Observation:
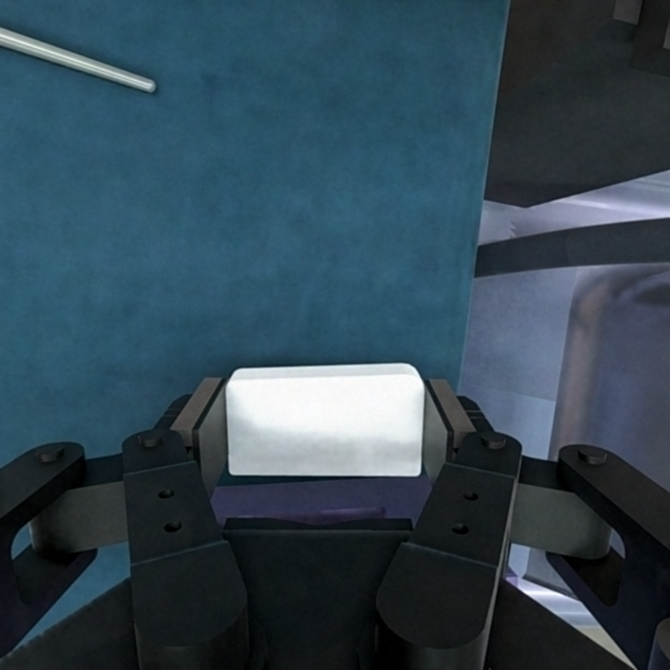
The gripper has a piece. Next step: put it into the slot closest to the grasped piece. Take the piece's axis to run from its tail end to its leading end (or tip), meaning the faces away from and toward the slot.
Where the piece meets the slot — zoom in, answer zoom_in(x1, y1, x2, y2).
zoom_in(150, 240, 540, 630)
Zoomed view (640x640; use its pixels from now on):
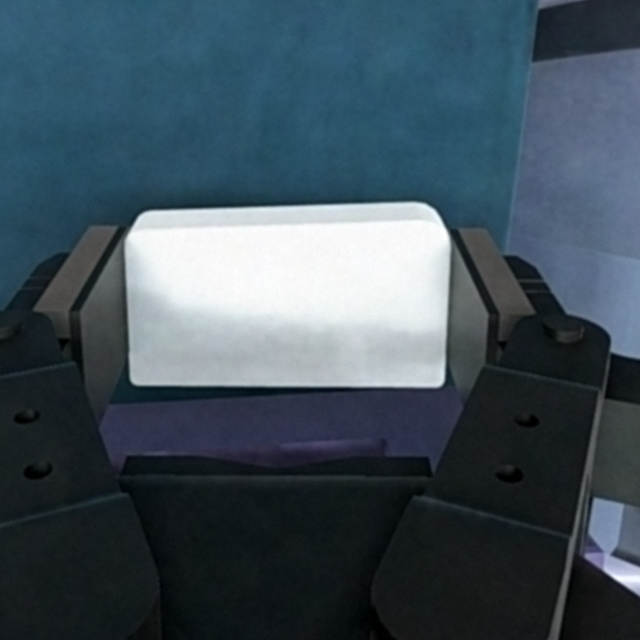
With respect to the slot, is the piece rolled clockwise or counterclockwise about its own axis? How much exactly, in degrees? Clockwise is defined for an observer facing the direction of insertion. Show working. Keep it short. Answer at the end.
Across its leading end, its midline runs from (135, 370) to (439, 372)
Matched to the slot, that would run from (133, 380) to (435, 363)
So it's rolled about 7° clockwise
Final answer: 7° clockwise
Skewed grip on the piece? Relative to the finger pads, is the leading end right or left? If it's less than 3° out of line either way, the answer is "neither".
neither
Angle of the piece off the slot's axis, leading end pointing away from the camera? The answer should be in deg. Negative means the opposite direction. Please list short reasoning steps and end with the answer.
If it were straight, the piece would be seen about 70° from end-on
It's seen about 62° from end-on
Its tail end leans 70 - 62 = 8° closer to the camera, so its leading end points farther from the camera
Final answer: +8
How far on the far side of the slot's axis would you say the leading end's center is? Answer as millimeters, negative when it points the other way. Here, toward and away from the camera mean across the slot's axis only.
+0.5
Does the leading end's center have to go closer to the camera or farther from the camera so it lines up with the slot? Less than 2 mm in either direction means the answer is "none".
none
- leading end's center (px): (287, 371)
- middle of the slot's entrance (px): (241, 461)
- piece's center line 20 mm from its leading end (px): (288, 270)
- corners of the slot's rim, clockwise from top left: (88, 456), (384, 437), (400, 467), (80, 489)
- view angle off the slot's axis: 64°
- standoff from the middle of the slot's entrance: 16.9 mm
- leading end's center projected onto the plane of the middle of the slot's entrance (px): (288, 459)
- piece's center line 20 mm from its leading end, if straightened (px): (286, 265)
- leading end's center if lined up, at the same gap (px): (240, 373)
